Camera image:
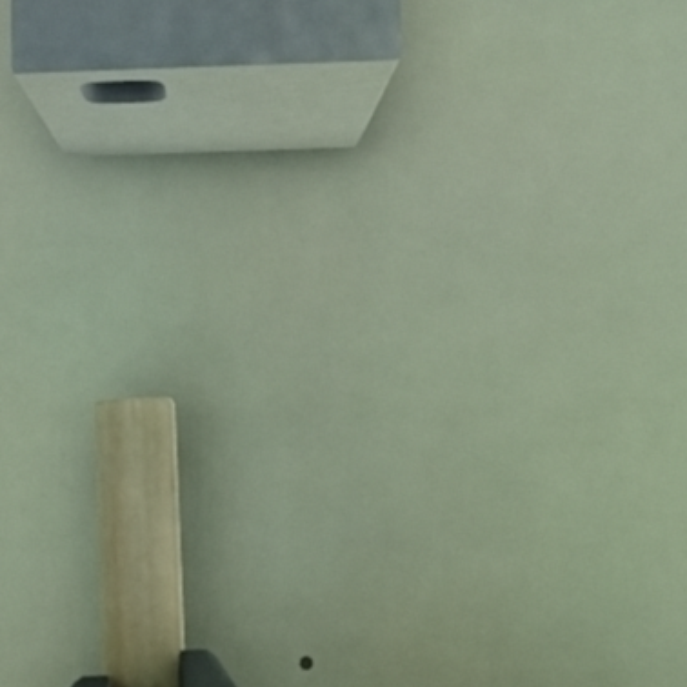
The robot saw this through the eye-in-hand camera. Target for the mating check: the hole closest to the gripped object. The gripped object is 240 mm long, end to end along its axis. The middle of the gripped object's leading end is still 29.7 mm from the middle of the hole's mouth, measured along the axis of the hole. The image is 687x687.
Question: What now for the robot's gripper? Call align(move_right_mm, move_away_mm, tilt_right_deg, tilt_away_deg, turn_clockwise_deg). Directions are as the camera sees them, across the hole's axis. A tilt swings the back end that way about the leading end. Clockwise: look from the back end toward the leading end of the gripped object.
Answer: align(-0.4, -2.4, -1, 0, 0)
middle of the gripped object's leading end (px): (134, 399)
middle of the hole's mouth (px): (123, 92)
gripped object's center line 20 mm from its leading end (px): (142, 610)
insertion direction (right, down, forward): [-0.02, -1.00, 0.09]
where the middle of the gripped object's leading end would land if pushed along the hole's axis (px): (128, 99)
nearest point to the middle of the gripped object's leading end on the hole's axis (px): (129, 399)
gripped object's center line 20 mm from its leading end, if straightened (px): (138, 610)
